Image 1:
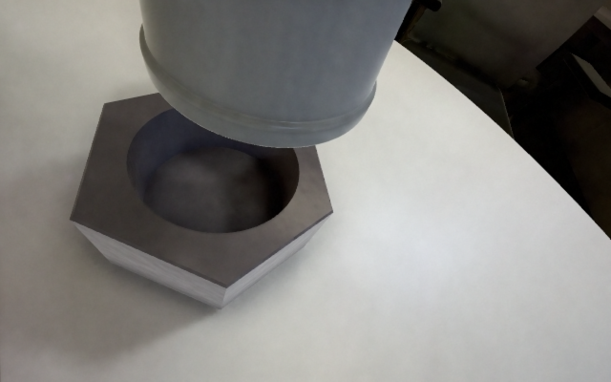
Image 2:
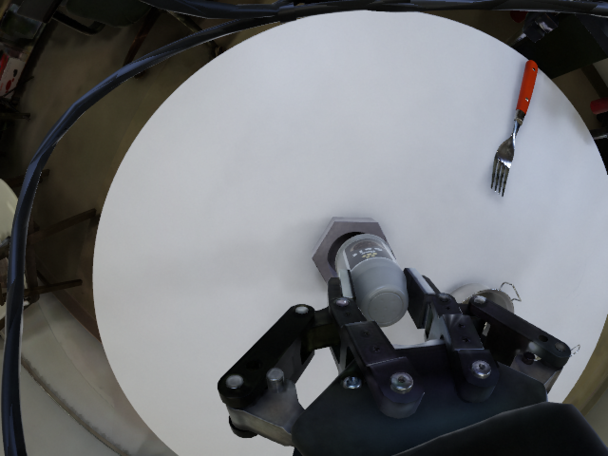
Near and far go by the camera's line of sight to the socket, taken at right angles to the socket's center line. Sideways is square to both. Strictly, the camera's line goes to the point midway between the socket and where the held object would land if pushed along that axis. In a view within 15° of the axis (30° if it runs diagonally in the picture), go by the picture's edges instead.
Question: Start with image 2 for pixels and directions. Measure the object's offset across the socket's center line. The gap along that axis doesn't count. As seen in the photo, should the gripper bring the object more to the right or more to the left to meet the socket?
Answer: It should bring it more to the left.
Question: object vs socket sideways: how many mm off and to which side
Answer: 5.7 mm, right
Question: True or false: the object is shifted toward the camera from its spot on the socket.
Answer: True
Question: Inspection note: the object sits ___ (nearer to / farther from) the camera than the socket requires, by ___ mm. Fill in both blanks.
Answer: Nearer to, 5.5 mm
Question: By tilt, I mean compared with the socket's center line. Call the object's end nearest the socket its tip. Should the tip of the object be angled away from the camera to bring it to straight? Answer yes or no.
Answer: yes
